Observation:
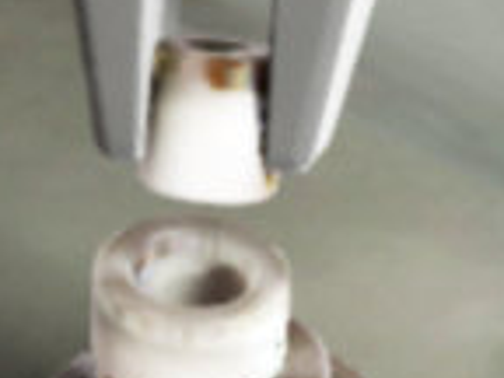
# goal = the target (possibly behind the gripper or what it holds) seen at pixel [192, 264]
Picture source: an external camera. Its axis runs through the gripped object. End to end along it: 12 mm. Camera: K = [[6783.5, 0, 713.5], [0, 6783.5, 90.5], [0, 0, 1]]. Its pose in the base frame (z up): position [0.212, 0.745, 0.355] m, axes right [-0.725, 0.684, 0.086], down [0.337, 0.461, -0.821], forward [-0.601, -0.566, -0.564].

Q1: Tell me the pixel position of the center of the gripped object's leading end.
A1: (206, 191)
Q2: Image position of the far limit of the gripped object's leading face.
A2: (205, 178)
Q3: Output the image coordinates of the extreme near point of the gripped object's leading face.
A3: (207, 204)
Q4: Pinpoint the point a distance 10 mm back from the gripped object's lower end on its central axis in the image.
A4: (218, 71)
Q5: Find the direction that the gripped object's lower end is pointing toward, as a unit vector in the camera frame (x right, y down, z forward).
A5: [-0.11, 0.98, 0.16]
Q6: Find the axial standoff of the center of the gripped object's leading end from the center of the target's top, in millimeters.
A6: 4.0 mm
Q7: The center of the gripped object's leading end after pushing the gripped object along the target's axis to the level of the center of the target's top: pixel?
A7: (203, 231)
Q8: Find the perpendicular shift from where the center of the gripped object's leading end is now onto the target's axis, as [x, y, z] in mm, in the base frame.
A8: [3.7, 3.0, 0.0]
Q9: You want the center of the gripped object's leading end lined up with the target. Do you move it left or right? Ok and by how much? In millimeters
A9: Left, 0.8 mm
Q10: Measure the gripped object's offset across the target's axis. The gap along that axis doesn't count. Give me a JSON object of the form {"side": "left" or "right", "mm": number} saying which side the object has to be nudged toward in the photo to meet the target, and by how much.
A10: {"side": "left", "mm": 0.8}
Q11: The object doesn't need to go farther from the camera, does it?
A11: No, it doesn't.
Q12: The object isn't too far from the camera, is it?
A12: Yes, it is.
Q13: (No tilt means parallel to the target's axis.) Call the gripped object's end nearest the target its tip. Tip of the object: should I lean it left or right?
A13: Right.
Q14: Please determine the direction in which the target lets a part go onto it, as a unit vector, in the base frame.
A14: [0.00, 0.00, -1.00]
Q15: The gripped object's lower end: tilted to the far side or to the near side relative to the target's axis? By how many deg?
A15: Near side, 25°
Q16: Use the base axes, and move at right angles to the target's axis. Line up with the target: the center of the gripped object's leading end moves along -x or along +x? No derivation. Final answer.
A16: +x
